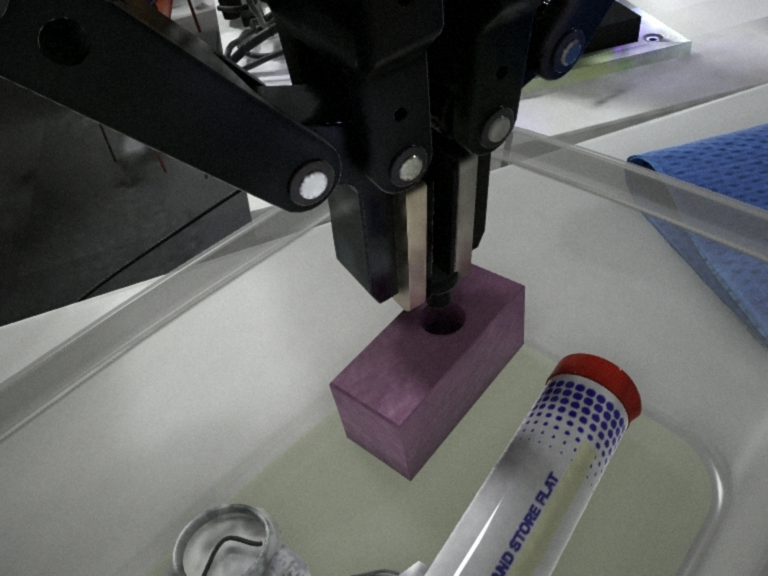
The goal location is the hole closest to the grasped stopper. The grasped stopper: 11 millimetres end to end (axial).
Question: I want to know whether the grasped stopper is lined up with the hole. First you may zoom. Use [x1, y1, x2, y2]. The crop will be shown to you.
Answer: [410, 230, 530, 350]
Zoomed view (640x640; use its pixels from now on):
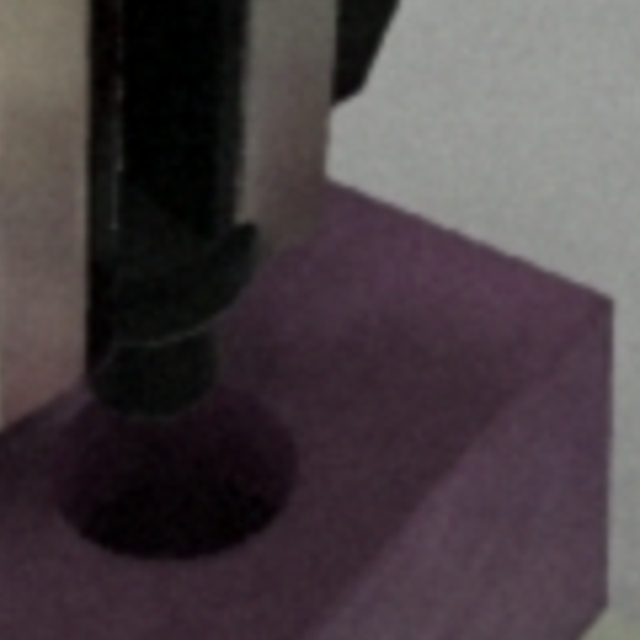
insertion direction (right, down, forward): [0.14, 0.71, 0.69]

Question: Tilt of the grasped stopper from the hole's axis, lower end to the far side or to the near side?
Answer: far side
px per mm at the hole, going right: 22.7
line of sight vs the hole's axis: 43°
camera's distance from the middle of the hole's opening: 14.6 cm
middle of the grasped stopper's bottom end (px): (154, 378)
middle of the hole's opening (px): (172, 465)
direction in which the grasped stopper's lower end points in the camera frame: [0.16, 0.67, 0.73]

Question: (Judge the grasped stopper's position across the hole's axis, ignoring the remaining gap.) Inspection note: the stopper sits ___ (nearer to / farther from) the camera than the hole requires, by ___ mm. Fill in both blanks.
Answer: Farther from, 4 mm

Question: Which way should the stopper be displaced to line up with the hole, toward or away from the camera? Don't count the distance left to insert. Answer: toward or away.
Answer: toward
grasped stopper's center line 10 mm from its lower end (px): (132, 224)
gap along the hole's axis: 2 mm
